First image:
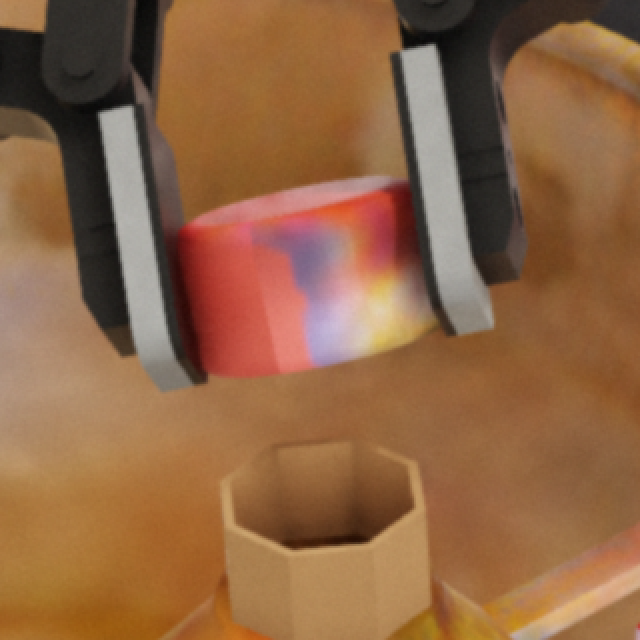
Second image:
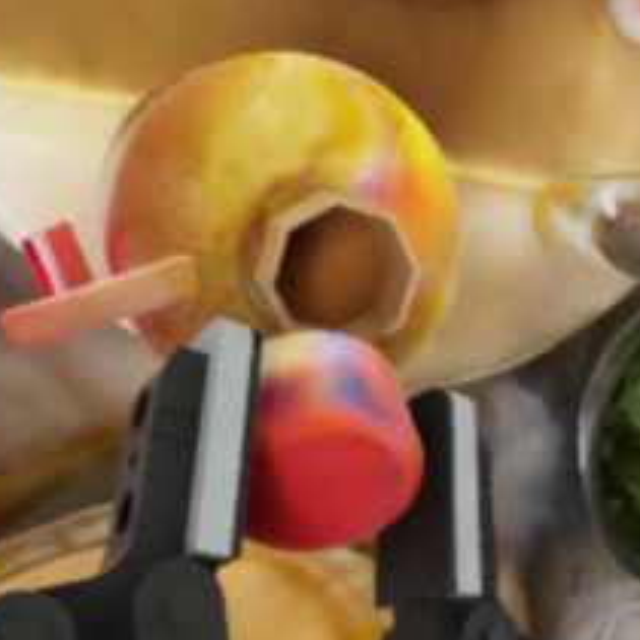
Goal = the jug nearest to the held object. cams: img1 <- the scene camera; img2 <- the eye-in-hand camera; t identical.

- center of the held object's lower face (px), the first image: [325, 348]
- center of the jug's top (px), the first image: [321, 494]
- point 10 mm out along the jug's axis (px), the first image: [317, 435]
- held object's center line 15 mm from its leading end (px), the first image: [303, 247]
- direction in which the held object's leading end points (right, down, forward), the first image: [0.22, 0.97, 0.11]
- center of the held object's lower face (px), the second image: [303, 405]
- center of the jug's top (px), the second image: [345, 278]
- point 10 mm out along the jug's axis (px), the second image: [357, 286]
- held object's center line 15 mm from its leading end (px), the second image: [317, 463]
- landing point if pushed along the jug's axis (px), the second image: [296, 392]
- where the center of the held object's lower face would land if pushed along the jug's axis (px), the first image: [328, 399]

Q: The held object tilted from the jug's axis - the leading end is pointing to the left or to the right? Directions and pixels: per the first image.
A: right

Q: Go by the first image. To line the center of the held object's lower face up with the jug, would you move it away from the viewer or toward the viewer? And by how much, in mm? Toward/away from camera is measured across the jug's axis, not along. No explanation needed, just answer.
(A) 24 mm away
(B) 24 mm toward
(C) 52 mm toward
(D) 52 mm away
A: B

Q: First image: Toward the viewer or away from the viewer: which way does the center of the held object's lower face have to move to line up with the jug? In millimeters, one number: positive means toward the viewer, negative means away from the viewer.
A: +24

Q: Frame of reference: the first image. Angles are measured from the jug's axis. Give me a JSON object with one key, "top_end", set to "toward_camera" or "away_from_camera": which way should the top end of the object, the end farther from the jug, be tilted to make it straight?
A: {"top_end": "toward_camera"}

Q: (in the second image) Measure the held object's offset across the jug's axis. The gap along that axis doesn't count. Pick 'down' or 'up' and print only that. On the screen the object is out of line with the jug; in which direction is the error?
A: down

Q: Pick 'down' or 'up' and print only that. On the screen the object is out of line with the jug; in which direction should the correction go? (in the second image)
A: up

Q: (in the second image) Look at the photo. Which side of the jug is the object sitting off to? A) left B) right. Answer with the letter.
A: A
